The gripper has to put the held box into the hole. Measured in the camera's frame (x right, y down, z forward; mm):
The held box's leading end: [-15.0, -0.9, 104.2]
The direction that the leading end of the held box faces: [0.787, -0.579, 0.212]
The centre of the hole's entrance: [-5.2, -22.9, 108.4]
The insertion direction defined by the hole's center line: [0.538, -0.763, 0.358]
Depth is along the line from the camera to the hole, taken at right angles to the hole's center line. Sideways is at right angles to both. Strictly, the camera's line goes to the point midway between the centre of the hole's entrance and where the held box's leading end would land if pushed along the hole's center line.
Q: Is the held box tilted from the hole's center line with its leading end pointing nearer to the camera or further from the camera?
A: Nearer

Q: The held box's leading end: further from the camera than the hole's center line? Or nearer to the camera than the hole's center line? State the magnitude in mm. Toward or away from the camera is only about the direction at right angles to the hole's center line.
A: Further, 3.7 mm

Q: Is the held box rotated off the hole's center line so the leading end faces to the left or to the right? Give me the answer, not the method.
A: Right

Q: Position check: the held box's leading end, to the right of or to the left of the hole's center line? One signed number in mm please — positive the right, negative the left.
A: 5.3
